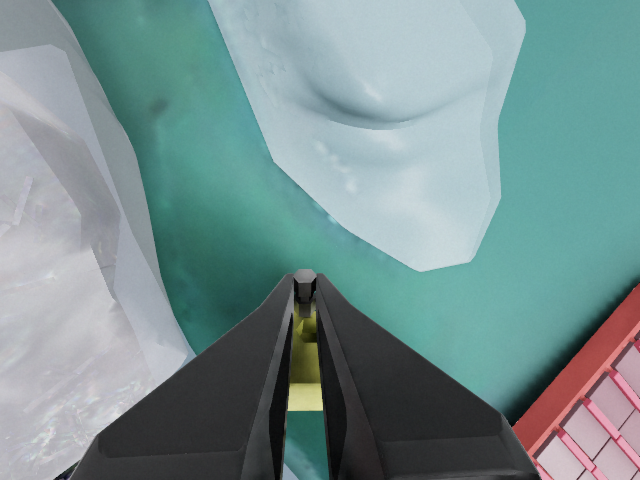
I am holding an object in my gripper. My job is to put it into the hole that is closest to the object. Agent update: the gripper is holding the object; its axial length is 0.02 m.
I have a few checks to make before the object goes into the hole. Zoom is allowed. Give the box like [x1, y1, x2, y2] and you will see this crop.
[240, 260, 350, 370]
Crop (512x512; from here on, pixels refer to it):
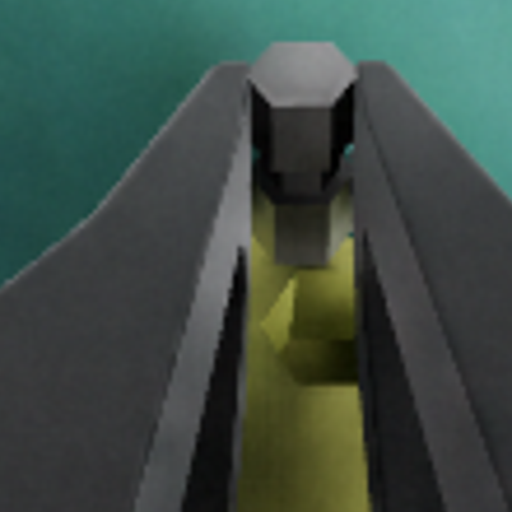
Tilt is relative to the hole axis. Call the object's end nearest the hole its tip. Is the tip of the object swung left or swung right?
It's swung right.
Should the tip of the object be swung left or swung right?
It should be swung left.
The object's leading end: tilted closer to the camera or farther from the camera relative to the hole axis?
Closer
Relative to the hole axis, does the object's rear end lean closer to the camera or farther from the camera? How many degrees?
Farther, 8°
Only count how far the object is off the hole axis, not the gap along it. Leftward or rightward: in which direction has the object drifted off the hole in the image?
Leftward
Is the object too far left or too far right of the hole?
left
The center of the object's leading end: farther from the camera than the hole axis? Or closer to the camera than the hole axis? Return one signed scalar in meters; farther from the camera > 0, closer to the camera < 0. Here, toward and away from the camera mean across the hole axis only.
0.0060
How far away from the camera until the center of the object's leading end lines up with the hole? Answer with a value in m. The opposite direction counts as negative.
-0.0060
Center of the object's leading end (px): (300, 233)
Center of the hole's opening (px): (331, 325)
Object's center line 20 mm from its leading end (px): (302, 67)
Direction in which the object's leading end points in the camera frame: [-0.04, 0.86, 0.51]
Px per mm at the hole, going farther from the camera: 9.6
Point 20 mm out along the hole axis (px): (353, 192)
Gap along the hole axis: 0.0053 m
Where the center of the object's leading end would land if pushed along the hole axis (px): (296, 265)
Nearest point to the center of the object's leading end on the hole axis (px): (336, 293)
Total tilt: 9°
